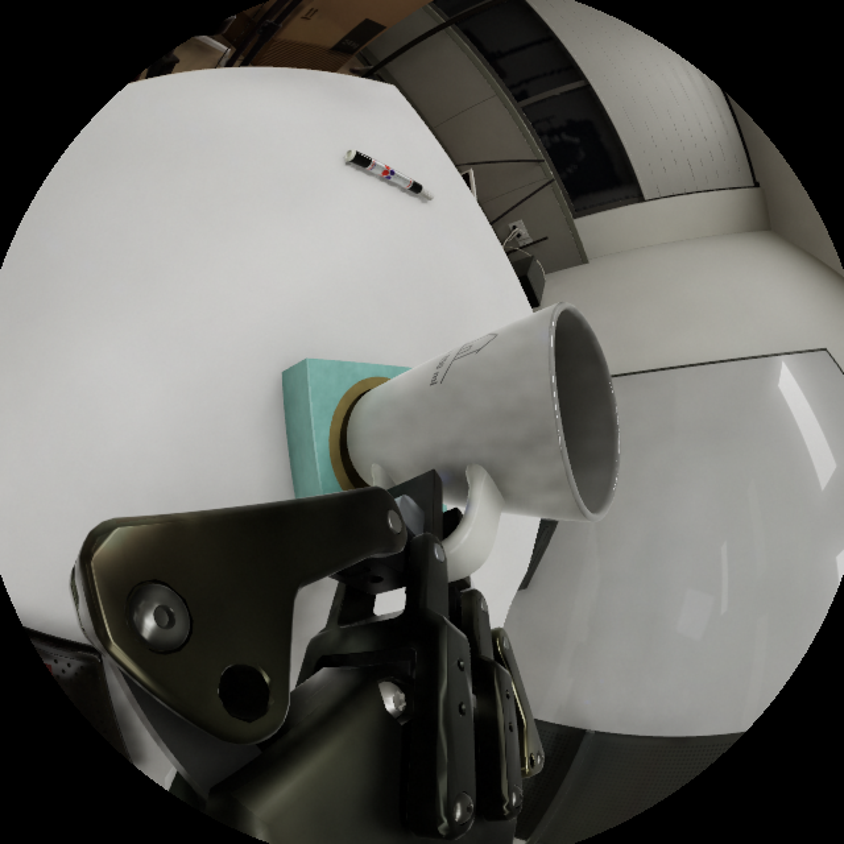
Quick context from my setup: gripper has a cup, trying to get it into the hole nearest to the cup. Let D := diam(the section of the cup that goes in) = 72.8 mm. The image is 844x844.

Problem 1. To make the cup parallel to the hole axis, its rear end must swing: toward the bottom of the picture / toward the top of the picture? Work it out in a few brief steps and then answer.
Leading end at [394, 439]
50 mm back along its center line: [450, 431]
If it were straight, that would be at [459, 432]
The difference has a component of 2.5 px toward the top of the picture
At about 1.88 px/mm, that's 2.5 / 1.88 = 1.3 mm
Its rear end leans asin(1.3 / 50) = 1° that way, so its leading end points toward the bottom of the picture
Final answer: Down

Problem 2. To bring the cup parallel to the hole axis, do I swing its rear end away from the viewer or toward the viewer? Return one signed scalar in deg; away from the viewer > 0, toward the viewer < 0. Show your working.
If it were straight, the cup would be seen about 45° from end-on
It's seen about 37° from end-on
Its rear end leans 45 - 37 = 8° toward the viewer, so its leading end points away from the viewer
Final answer: 8

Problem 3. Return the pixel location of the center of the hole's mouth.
[387, 444]

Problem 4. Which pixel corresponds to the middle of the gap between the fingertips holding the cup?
[425, 503]

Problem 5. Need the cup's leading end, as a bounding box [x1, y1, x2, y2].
[346, 386, 433, 493]

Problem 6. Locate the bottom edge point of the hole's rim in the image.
[392, 502]

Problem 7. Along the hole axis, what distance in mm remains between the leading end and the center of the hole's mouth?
8.0 mm

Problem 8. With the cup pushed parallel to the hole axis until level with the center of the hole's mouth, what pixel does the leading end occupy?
[385, 440]

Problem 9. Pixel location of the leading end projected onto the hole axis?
[396, 444]
